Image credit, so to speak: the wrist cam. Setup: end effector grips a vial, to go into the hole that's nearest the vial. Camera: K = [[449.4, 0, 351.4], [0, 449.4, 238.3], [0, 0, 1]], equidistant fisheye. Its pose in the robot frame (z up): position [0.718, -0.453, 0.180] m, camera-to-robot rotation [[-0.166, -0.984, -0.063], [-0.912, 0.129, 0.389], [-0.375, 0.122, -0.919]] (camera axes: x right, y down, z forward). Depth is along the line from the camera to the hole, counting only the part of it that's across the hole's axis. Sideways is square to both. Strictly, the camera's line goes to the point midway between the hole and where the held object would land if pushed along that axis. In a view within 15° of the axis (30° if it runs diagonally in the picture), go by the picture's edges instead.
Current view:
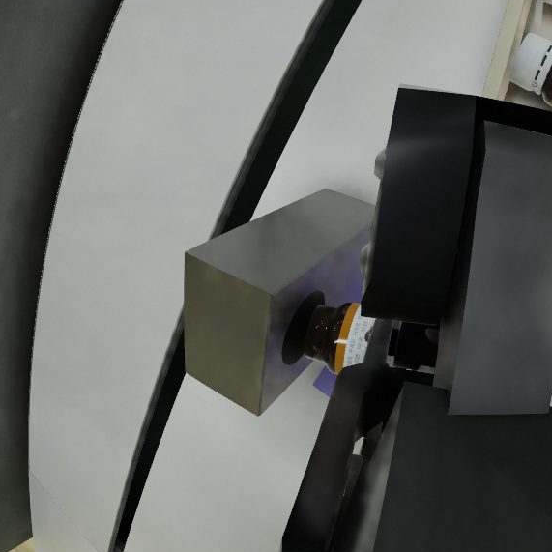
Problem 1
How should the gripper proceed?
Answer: Tilt the vial's back end 11° down in the image and 3° toward the camera, pivoting on its leading end. Shift the vial 2.5 mm toward the camera. Then slide it straight in.
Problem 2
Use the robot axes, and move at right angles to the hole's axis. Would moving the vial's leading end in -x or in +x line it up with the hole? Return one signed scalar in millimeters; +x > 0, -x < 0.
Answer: +0.7
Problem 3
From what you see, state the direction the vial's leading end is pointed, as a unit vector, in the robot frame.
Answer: [0.32, 0.94, 0.13]
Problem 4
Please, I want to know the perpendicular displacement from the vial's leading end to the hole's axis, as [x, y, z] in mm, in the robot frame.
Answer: [0.7, -0.3, 2.5]
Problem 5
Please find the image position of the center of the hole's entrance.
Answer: [304, 328]
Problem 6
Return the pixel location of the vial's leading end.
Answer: [314, 331]
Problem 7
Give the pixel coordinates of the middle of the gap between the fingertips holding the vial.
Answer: [416, 345]
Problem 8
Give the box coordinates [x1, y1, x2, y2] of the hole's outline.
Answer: [281, 290, 324, 365]
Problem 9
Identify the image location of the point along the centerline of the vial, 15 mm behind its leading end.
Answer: [358, 341]
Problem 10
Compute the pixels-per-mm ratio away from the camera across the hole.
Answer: 1.0
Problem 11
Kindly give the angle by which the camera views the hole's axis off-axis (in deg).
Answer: 70°
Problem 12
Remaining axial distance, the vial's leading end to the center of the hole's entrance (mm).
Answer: 2.8 mm
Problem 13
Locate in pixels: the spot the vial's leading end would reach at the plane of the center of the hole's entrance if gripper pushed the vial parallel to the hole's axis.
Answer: [307, 328]
